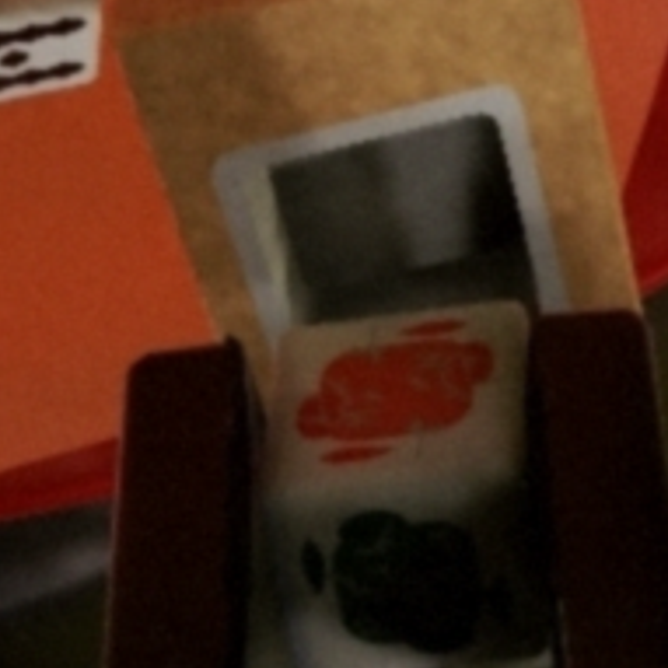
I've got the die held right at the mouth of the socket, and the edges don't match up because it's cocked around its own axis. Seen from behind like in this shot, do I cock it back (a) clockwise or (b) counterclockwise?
b
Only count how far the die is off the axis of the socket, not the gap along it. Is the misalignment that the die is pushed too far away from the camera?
Yes
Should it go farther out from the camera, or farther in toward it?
Farther in toward the camera, 5.6 mm.
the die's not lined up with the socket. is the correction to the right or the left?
to the left
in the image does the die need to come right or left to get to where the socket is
left
